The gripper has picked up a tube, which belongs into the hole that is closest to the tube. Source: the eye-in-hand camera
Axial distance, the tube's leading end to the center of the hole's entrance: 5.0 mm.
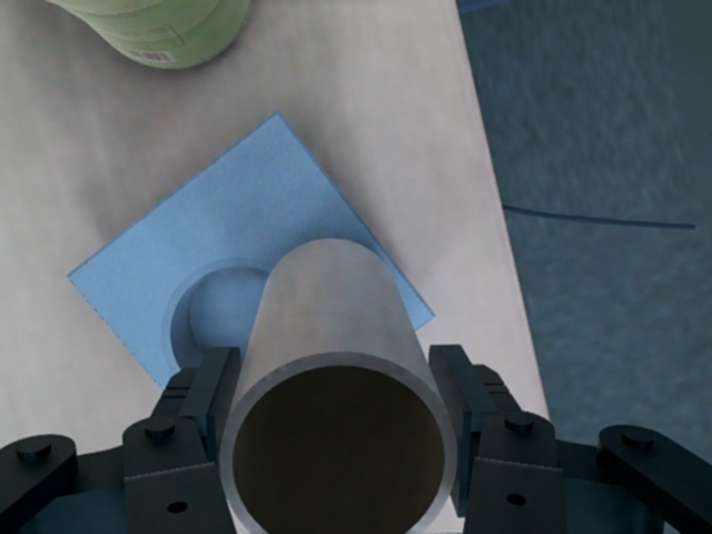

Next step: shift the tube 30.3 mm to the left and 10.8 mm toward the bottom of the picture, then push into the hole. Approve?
Not yet. Tilt the tube's rear end 9° toward the top of the picture, pivoting on its leading end. Then make that move, and push it straight in.
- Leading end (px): (330, 305)
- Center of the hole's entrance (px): (240, 335)
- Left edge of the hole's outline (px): (170, 335)
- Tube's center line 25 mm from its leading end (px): (332, 331)
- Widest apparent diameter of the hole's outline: 140 px
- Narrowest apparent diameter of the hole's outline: 136 px
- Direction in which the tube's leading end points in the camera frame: [-0.05, -0.25, 0.97]
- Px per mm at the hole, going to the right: 3.0
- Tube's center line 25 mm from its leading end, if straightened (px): (332, 318)
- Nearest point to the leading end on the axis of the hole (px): (238, 338)
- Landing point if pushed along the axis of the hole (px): (330, 302)
